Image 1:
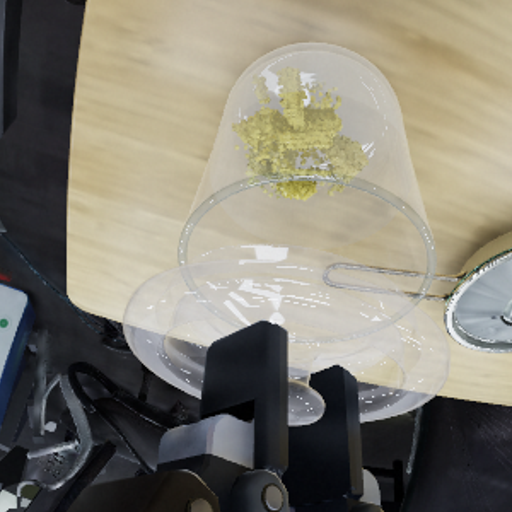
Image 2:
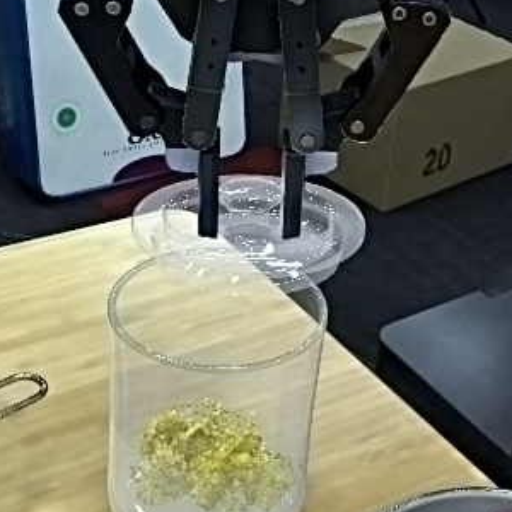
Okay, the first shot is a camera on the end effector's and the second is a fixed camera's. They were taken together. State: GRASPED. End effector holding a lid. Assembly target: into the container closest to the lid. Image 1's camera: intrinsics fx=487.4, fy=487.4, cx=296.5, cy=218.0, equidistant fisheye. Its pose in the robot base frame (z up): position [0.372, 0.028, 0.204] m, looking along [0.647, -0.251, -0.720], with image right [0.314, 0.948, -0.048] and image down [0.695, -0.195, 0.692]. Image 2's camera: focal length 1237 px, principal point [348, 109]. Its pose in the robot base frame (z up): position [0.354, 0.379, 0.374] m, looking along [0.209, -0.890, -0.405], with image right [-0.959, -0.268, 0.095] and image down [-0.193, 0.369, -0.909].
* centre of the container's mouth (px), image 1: [306, 276]
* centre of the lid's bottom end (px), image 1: [290, 317]
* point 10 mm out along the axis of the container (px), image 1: [305, 300]
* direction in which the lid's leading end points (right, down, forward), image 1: [0.14, -0.76, 0.64]
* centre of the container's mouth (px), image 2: [218, 303]
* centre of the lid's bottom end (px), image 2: [247, 257]
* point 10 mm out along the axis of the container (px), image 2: [220, 281]
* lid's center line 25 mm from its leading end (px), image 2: [250, 196]
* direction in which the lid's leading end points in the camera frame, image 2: [-0.06, 0.96, 0.28]
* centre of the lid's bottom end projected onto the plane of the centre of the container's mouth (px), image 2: [244, 308]
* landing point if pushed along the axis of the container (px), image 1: [295, 256]
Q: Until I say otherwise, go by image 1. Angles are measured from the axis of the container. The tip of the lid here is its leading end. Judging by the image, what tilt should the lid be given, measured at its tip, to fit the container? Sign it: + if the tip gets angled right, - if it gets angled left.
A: -5°
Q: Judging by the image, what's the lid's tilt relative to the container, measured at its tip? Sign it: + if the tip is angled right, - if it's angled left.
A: 5°
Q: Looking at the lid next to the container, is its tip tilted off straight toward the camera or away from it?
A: Its tip is tilted off toward the camera.
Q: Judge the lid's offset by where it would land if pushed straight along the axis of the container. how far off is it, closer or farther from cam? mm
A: closer, 10 mm
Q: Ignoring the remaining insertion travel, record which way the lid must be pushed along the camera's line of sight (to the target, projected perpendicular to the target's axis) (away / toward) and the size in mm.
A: Away, 10 mm
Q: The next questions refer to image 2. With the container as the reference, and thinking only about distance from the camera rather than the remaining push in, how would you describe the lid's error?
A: Closer to the camera than the target
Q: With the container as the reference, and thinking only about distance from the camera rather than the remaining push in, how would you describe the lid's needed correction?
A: Further from the camera
